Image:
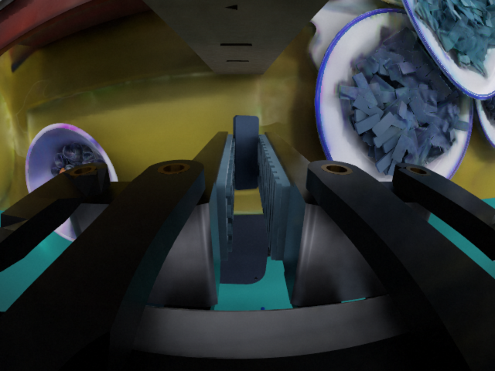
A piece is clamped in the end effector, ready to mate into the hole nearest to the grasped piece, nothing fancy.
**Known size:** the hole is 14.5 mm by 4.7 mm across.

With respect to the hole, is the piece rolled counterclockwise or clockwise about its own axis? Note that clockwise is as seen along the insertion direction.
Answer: clockwise
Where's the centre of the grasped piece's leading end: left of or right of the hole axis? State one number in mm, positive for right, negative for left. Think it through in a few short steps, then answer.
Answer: Leading end at (246, 115), hole at (236, 44)
Gap along the axis ≈ 32.7 mm
Pushed straight in, it lands at (247, 44)
Its miss has a component of 11.4 px right
Scale that way ≈ 2.26 px/mm
Offset = 11.4 / 2.26 = 5.0 mm
Answer: 5.0
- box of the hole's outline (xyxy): [220, 43, 252, 45]
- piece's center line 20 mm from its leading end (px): (246, 159)
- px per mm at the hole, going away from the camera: 0.5
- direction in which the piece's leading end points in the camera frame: [0.00, -0.98, -0.22]
